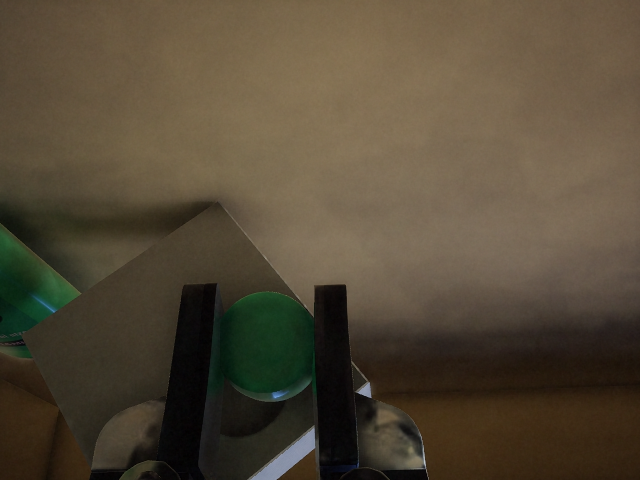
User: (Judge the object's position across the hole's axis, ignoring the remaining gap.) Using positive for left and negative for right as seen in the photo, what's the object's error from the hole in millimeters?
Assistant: -9.7 mm

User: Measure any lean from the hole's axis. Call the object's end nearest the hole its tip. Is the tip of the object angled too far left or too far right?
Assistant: Too far left

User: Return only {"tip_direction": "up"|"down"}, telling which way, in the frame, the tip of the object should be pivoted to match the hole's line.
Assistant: {"tip_direction": "down"}

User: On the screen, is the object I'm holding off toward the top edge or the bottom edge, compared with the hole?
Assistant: top

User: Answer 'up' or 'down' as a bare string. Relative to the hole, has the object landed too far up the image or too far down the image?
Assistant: up

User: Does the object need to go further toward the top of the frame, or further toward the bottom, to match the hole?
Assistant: Further toward the bottom
